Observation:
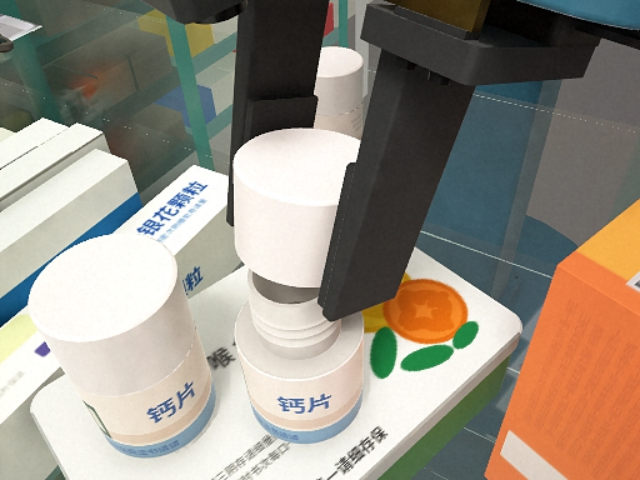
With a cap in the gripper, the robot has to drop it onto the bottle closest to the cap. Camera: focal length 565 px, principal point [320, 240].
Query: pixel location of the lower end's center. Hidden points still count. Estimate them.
[305, 242]

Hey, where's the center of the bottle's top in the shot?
[293, 272]

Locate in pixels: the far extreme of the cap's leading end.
[300, 204]

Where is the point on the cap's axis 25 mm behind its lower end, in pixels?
[310, 165]

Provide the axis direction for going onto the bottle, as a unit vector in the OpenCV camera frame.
[0.04, 0.73, 0.68]

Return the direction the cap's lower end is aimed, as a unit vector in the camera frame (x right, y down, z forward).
[-0.07, 0.80, 0.59]

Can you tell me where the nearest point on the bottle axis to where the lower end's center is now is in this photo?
[292, 263]

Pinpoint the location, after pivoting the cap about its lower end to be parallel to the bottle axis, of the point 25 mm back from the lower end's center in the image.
[299, 171]

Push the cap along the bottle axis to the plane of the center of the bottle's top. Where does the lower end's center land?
[306, 251]

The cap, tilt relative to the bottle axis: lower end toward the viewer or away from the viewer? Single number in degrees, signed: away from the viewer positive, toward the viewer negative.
-6

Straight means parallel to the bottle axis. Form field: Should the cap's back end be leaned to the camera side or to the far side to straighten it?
The back end should be leaned 6° to the camera side.

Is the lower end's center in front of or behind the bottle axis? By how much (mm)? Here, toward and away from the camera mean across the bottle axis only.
Behind, 7.9 mm

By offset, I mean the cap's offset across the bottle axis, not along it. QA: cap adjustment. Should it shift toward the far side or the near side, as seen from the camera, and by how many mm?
Near side, 7.9 mm
